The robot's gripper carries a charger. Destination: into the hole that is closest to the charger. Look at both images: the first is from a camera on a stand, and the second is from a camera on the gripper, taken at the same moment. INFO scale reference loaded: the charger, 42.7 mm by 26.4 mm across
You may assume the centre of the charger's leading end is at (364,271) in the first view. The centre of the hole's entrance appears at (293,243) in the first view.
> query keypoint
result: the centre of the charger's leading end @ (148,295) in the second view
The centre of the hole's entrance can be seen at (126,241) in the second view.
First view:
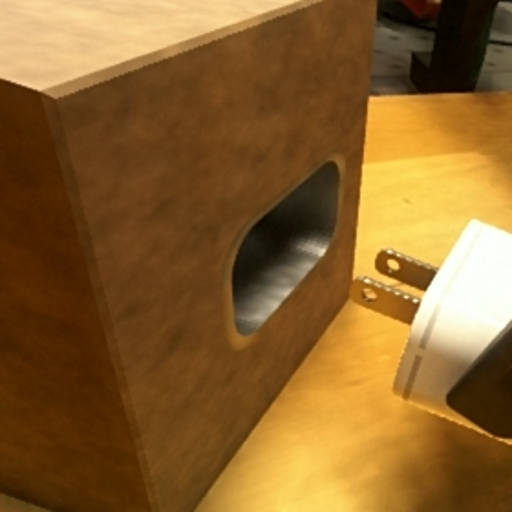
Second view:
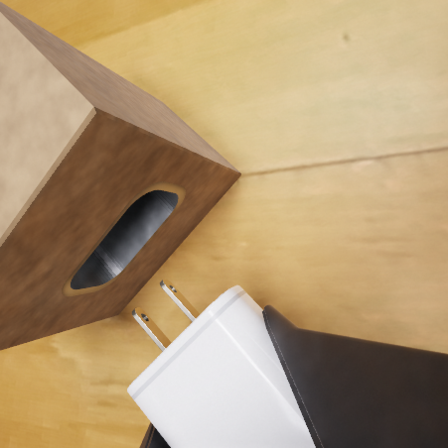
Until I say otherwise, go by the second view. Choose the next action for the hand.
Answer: Swing the charger's rear end 4.3 degrees nearer to the camera, pivoting on its leading end. Twist it 6.8 degrees anticlockwise, as seen from its rear end. Move the charger 5.3 mm to the right. Then slide it straight in.
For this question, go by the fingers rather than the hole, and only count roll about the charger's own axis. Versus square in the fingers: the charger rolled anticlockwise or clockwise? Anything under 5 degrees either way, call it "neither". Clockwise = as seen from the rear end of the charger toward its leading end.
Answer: neither
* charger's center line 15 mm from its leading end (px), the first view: (431,298)
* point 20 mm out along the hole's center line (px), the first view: (378,271)
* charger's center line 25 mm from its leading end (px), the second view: (205,359)
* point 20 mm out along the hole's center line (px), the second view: (165,287)
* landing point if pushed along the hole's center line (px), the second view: (113,252)
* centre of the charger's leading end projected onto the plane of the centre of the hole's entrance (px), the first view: (281,244)
